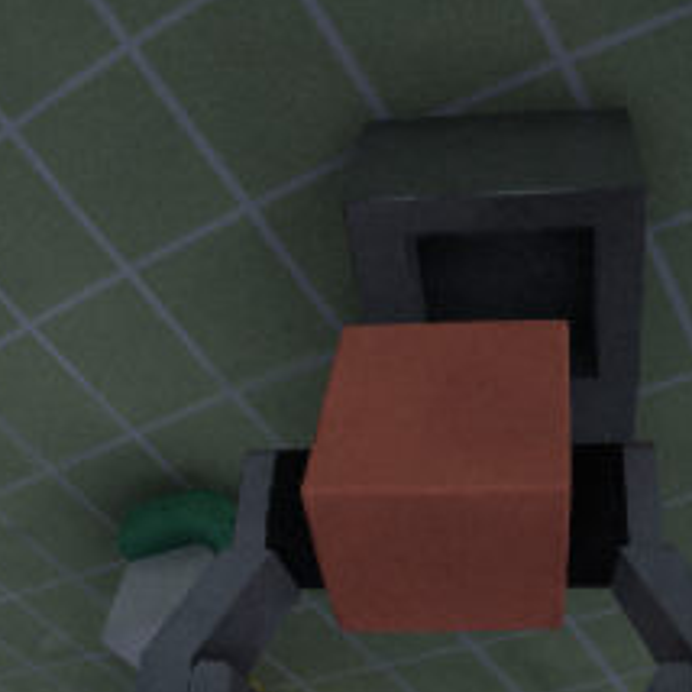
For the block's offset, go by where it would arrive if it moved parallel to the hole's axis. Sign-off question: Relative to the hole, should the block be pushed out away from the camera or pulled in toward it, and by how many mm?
Out away from the camera, 7.0 mm

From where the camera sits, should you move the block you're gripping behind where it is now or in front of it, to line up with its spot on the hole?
Behind

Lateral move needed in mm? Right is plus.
7.9 mm

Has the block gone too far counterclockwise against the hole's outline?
No

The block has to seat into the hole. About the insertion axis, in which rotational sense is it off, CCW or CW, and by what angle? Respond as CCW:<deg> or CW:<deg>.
CW:2
